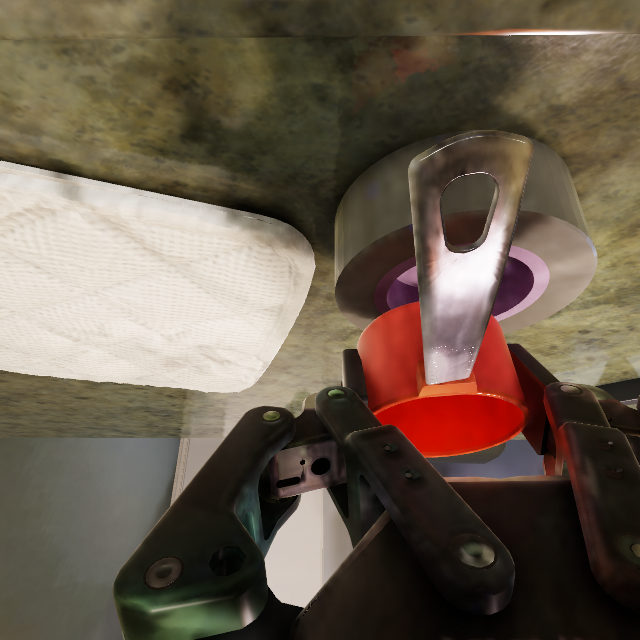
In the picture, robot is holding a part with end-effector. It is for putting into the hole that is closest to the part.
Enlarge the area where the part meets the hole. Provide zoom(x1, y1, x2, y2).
zoom(270, 220, 600, 550)
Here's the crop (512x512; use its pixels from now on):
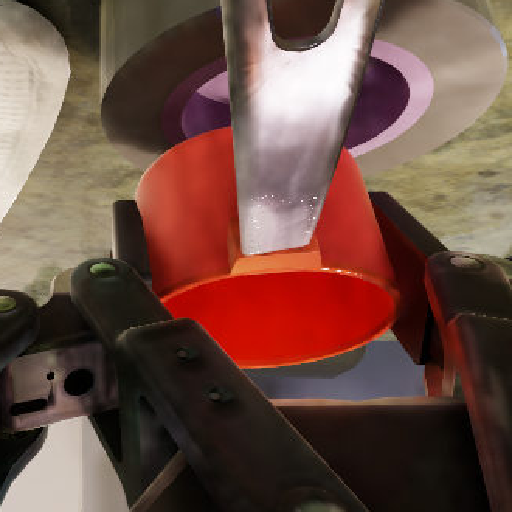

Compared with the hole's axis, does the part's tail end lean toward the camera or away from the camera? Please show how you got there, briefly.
If it were straight, the part would be seen about 65° from end-on
It's seen about 57° from end-on
Its tail end leans 65 - 57 = 8° toward the camera, so its leading end points away from the camera
Answer: Toward

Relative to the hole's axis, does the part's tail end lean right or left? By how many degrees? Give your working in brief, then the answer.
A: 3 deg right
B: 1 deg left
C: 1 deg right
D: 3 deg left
Leading end at (242, 182)
30 mm back along its center line: (262, 301)
If it were straight, that would be at (255, 308)
The difference has a component of 7.8 px right
At about 4.83 px/mm, that's 7.8 / 4.83 = 1.6 mm
Its tail end leans asin(1.6 / 30) = 3° that way, so its leading end points left
Answer: A

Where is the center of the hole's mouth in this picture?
(291, 114)

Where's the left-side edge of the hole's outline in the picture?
(182, 129)

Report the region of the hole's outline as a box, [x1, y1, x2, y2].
[181, 49, 409, 164]

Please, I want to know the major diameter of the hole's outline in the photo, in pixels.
230 px

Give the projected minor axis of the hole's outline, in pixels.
110 px

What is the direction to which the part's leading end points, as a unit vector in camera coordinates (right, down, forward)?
[0.00, -0.81, 0.59]

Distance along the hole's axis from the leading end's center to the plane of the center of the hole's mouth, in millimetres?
16.8 mm

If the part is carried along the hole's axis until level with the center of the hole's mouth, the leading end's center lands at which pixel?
(235, 120)
